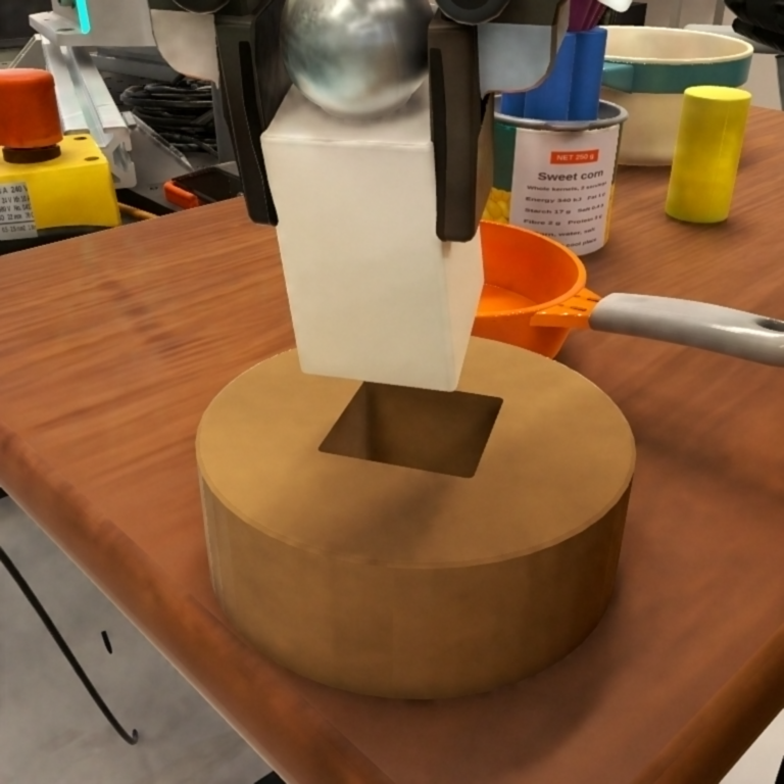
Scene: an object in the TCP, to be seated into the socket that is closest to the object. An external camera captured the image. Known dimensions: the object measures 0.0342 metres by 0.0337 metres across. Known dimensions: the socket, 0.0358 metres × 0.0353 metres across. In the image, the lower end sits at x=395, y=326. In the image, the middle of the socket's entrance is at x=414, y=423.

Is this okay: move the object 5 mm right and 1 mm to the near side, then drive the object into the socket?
Not yet. Swing the object's top 6° right and 20° to the far side, pivoting on its lower end. Turn it 2° clockwise, as seen from its top. Then make that move, and slide it straight in.
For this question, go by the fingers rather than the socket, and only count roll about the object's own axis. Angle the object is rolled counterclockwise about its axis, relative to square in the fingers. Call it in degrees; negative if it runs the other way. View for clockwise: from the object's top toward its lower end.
0
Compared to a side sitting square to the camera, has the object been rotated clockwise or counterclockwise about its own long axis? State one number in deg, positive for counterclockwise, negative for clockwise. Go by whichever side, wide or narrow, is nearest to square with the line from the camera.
-19
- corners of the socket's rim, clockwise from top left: x=367, y=376, x=504, y=398, x=472, y=479, x=315, y=451
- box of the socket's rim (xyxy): [315, 376, 504, 479]
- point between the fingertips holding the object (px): x=372, y=206
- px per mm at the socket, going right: 4.3
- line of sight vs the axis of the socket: 58°
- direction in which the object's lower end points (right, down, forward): [0.09, 0.64, 0.76]
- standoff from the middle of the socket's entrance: 25 mm
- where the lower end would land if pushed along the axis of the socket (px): x=394, y=421
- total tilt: 21°
